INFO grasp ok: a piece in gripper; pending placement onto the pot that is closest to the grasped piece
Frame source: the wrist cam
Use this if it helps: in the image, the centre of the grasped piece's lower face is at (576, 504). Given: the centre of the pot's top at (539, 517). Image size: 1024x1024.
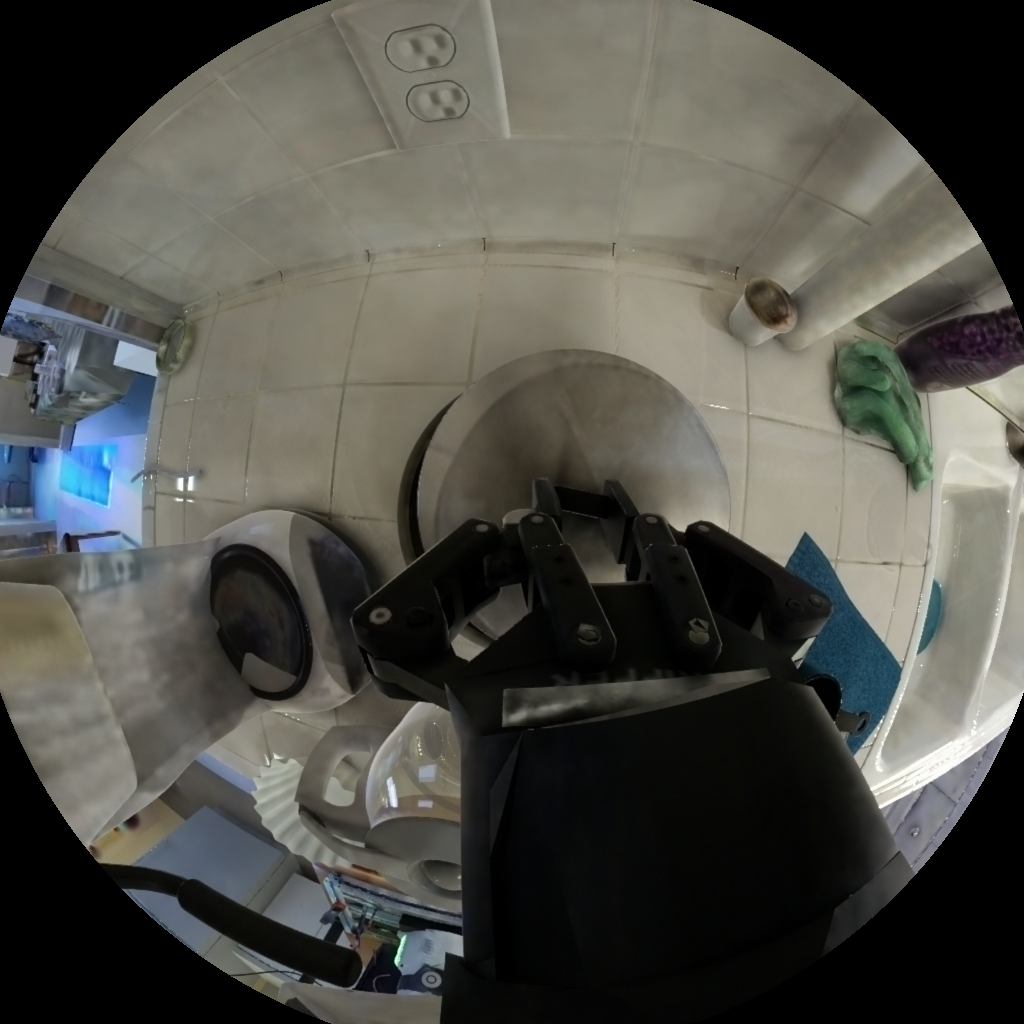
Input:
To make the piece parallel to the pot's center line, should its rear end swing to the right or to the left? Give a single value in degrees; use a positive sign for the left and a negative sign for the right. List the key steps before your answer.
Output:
Leading end at (576, 504)
30 mm back along its center line: (579, 503)
If it were straight, that would be at (580, 505)
The difference has a component of 1.0 px to the left
At about 2.22 px/mm, that's 1.0 / 2.22 = 0.5 mm
Its rear end leans asin(0.5 / 30) = 1° that way, so its leading end points to the right
Answer: -1
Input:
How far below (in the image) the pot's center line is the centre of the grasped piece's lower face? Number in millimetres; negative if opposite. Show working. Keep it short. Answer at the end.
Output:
Leading end at (576, 504), pot at (539, 517)
Gap along the axis ≈ 13.6 mm
Pushed straight on, it lands at (575, 504)
Its miss has a component of 12.6 px toward the top of the picture
Scale that way ≈ 1.77 px/mm
Offset = 12.6 / 1.77 = 7.1 mm
Answer: -7.1
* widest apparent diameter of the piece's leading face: 314 px
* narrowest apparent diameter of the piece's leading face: 307 px
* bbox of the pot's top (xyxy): [396, 369, 684, 660]
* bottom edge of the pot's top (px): (537, 660)
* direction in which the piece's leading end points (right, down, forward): [0.12, 0.00, 0.99]
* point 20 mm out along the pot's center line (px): (537, 518)
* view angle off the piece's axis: 3°
